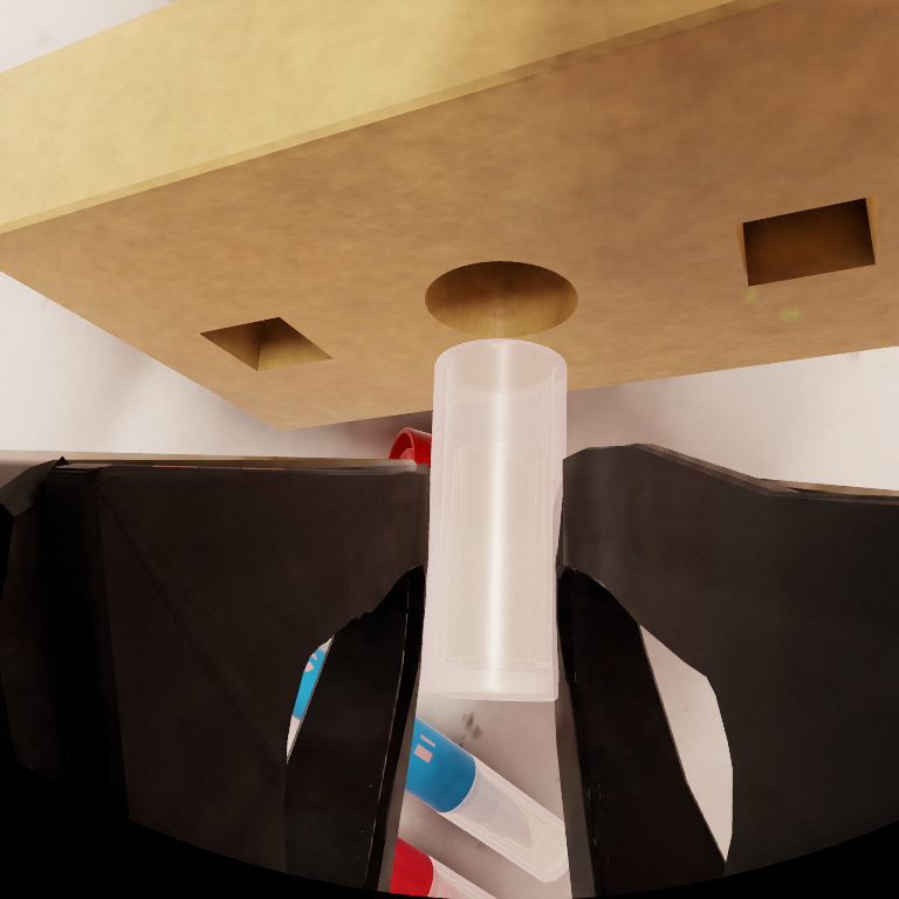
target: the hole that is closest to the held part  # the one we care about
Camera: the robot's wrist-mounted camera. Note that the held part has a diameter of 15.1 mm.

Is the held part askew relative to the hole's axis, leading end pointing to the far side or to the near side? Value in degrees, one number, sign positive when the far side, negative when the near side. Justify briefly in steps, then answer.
Leading end at (500, 367)
30 mm back along its center line: (494, 632)
If it were straight, that would be at (495, 632)
The difference has a component of 0.2 px to the far side
At about 1.23 px/mm, that's 0.2 / 1.23 = 0.2 mm
Its rear end leans asin(0.2 / 30) = 0° that way
=> 0

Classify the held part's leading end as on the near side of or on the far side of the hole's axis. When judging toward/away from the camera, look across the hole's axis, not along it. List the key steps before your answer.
Leading end at (500, 367), hole at (501, 302)
Gap along the axis ≈ 12.1 mm
Pushed straight in, it lands at (502, 275)
Its miss has a component of 27.0 px to the near side
Scale that way ≈ 4.14 px/mm
Offset = 27.0 / 4.14 = 6.5 mm
=> Near side

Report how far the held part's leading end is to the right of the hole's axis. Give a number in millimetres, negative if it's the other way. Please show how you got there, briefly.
Leading end at (500, 367), hole at (501, 302)
Gap along the axis ≈ 12.1 mm
Pushed straight in, it lands at (502, 275)
Its miss has a component of 0.8 px right
Scale that way ≈ 8.12 px/mm
Offset = 0.8 / 8.12 = 0.1 mm
=> 0.1
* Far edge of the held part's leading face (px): (500, 393)
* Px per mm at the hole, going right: 7.9
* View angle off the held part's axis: 65°
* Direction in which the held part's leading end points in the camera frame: [0.04, -0.94, 0.32]
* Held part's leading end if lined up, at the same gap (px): (499, 390)
